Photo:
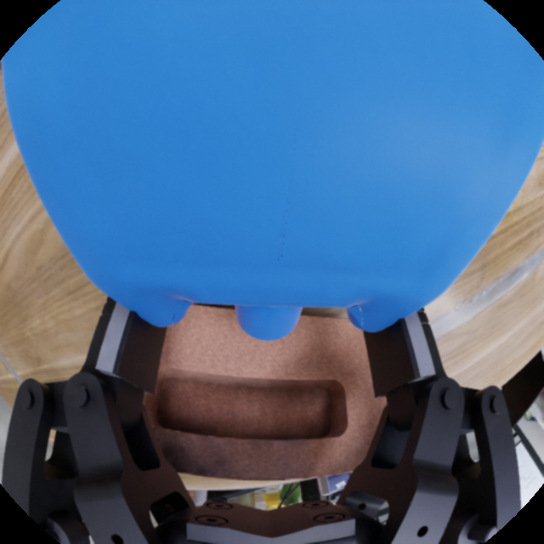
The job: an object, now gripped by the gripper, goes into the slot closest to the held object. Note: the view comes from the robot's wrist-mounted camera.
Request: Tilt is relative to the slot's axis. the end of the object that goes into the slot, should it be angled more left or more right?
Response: left
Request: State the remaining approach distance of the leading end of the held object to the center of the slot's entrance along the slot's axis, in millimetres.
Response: Can't tell exactly when looking along the axis: about 22 to 33 mm. A look from the side would settle it.
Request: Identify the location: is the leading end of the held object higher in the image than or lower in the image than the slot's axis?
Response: Higher
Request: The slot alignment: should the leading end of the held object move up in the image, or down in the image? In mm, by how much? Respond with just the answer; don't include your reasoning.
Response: Down, 25.6 mm
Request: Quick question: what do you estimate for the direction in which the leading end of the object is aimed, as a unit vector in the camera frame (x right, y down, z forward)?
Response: [-0.07, 0.64, 0.77]
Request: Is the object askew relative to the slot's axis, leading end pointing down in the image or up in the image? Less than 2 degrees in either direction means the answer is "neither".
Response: neither
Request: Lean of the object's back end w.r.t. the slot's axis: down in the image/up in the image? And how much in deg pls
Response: 0 degrees
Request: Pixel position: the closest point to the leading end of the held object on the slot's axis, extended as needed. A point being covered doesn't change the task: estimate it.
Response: (257, 395)
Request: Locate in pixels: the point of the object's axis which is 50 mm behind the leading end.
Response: (285, 150)
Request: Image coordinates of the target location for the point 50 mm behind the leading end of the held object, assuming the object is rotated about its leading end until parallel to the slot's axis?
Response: (313, 155)
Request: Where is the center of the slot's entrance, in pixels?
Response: (249, 408)
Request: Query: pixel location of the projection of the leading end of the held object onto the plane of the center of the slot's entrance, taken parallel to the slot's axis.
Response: (256, 348)
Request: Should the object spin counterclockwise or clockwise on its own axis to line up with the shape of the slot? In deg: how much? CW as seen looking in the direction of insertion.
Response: Clockwise, 1 degree
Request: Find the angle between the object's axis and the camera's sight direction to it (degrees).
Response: 30 degrees
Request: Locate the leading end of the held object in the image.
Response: (267, 313)
